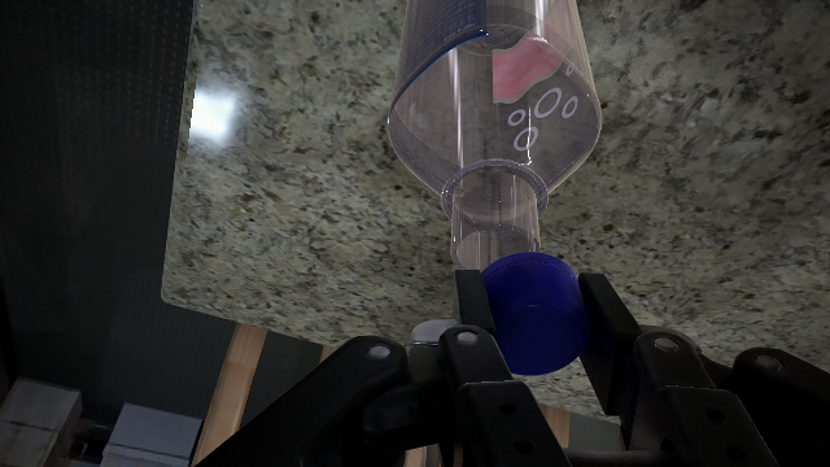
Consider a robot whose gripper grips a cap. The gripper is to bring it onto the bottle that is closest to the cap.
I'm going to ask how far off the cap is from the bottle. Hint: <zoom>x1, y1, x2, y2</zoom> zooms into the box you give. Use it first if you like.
<zoom>410, 120, 670, 380</zoom>
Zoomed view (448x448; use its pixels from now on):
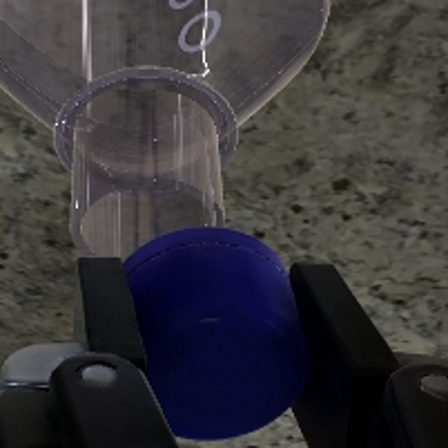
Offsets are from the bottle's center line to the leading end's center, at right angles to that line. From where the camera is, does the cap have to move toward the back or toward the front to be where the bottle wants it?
front
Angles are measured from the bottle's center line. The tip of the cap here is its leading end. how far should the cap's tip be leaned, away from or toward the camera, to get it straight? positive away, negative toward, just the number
-12°
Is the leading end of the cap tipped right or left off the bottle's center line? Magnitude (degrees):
5 degrees left
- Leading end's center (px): [198, 297]
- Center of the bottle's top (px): [147, 229]
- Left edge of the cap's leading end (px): [107, 304]
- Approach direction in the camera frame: [0.07, -0.75, 0.66]
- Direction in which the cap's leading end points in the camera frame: [0.02, -0.59, 0.81]
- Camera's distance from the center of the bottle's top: 16.9 cm
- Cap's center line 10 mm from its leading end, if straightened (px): [201, 348]
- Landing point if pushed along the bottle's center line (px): [196, 266]
